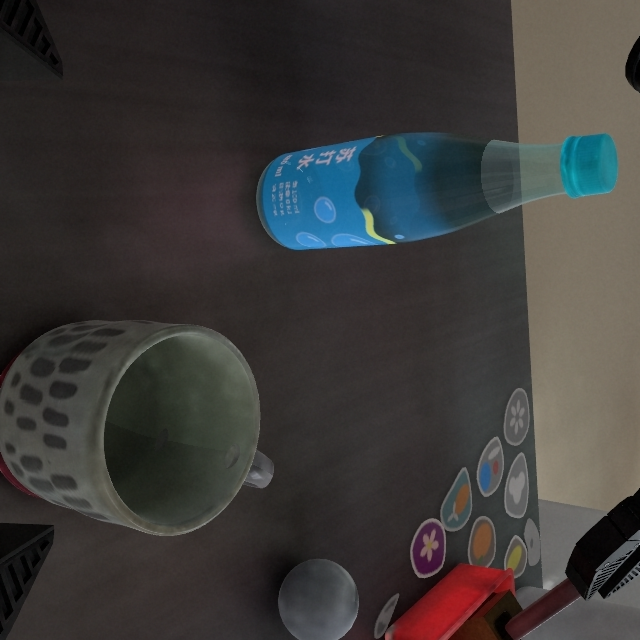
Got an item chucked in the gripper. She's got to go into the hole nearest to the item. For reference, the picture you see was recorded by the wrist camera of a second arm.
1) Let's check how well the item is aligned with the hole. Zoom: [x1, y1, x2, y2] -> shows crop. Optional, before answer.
[460, 520, 580, 640]
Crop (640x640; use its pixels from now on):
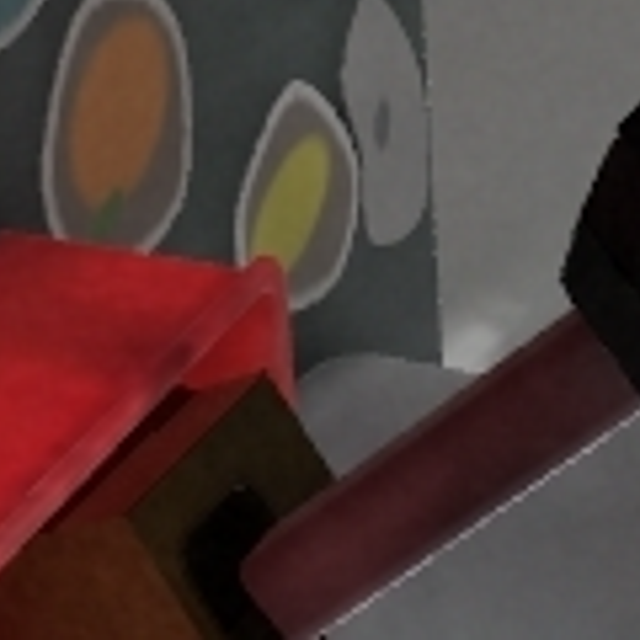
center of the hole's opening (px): (245, 564)
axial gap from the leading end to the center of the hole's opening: 4 mm
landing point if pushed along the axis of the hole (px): (273, 589)
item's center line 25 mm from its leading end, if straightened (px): (394, 560)

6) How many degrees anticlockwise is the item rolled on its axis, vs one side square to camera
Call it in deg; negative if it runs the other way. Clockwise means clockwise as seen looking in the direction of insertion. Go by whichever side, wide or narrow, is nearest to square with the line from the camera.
9

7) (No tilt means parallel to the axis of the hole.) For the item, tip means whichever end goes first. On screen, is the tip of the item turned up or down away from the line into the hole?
down

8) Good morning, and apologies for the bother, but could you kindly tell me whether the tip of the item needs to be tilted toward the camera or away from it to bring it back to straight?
Away

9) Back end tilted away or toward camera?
away

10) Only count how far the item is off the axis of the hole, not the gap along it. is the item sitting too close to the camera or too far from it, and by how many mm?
too far from the camera, 5 mm

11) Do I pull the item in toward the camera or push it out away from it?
Pull it in toward the camera, 5 mm.
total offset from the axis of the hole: 7 mm
